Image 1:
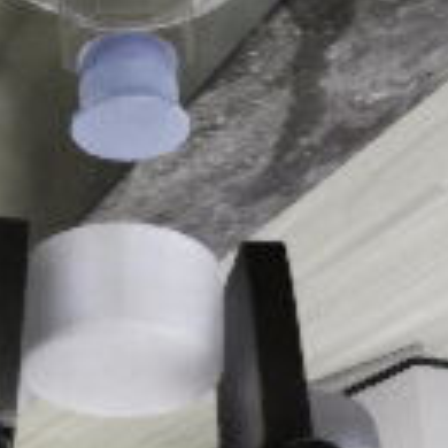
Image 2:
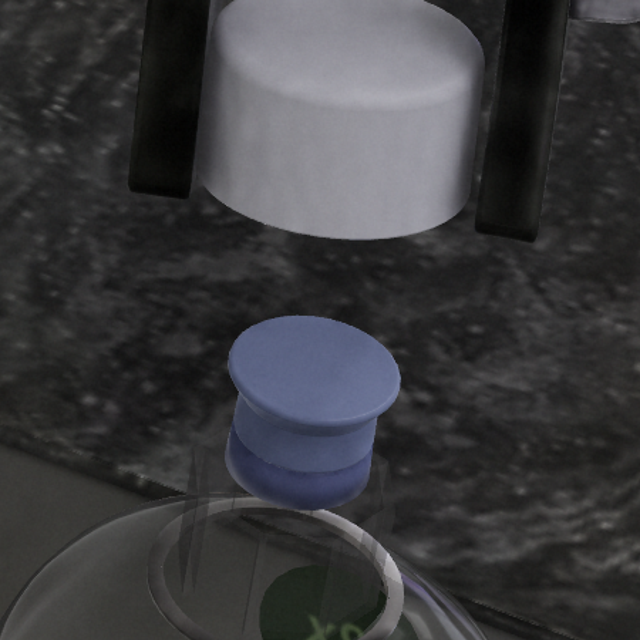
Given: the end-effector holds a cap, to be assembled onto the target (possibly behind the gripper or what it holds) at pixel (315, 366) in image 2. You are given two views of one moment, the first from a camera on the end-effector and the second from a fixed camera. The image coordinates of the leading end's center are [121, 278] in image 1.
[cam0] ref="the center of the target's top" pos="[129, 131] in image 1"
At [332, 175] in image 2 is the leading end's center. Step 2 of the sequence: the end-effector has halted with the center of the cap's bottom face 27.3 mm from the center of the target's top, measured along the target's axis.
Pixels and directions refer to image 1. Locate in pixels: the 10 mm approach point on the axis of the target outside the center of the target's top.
[131, 183]
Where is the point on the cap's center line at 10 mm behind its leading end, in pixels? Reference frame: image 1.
[120, 333]
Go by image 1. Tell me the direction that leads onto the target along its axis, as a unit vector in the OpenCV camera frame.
[0.01, -0.90, 0.43]
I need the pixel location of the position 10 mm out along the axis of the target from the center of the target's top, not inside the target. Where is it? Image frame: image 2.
[327, 298]
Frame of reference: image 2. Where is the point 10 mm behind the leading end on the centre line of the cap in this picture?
[341, 97]
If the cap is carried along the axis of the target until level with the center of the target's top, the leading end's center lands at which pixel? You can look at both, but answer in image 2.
[298, 363]
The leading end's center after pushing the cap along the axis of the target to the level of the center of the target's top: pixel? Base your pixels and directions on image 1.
[118, 131]
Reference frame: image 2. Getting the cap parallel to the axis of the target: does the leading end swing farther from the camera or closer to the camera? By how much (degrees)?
8° farther
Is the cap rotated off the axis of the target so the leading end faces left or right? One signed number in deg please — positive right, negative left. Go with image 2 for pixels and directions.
3
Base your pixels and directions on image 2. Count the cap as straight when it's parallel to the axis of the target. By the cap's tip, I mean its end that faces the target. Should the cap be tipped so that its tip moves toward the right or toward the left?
Its tip should move toward the left.
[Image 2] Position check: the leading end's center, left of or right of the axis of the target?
Left
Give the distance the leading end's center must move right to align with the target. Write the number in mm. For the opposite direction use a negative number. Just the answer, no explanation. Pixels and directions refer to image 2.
2.0
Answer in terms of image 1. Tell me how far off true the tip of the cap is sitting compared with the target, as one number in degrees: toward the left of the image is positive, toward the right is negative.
-2°
